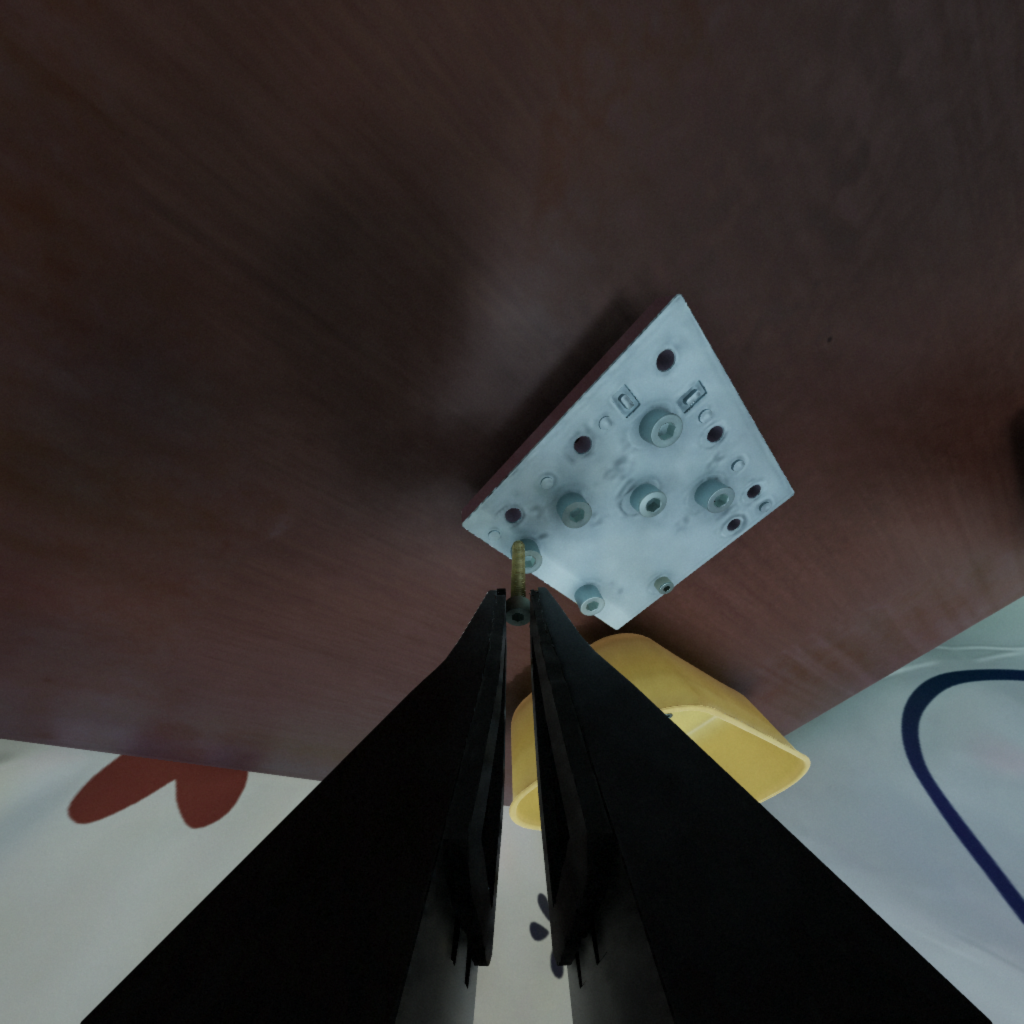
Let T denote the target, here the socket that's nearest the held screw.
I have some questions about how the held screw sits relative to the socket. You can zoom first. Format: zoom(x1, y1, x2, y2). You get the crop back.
zoom(440, 460, 580, 600)
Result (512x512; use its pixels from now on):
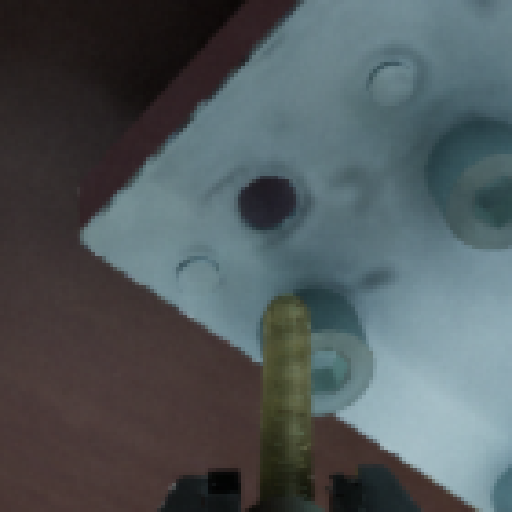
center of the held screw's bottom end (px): x=287, y=306
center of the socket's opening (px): x=268, y=203
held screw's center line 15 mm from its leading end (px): x=287, y=404
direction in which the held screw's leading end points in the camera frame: [0.02, -0.55, 0.84]
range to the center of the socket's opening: 12.9 cm

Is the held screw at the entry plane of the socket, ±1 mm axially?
no
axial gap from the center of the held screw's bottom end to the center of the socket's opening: 10.4 mm
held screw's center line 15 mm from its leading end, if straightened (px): x=314, y=395
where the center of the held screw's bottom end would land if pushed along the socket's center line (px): x=272, y=255

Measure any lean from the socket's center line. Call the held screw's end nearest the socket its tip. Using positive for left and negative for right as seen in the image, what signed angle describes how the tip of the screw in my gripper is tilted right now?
-11°

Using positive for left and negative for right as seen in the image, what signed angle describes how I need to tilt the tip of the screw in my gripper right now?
11°

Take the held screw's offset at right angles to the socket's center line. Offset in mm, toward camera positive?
-6.9 mm

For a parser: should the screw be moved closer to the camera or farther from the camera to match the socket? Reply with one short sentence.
It should be moved closer to the camera.

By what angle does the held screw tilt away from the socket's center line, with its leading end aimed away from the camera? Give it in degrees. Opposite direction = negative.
-1

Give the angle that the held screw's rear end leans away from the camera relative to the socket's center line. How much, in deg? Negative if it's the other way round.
1
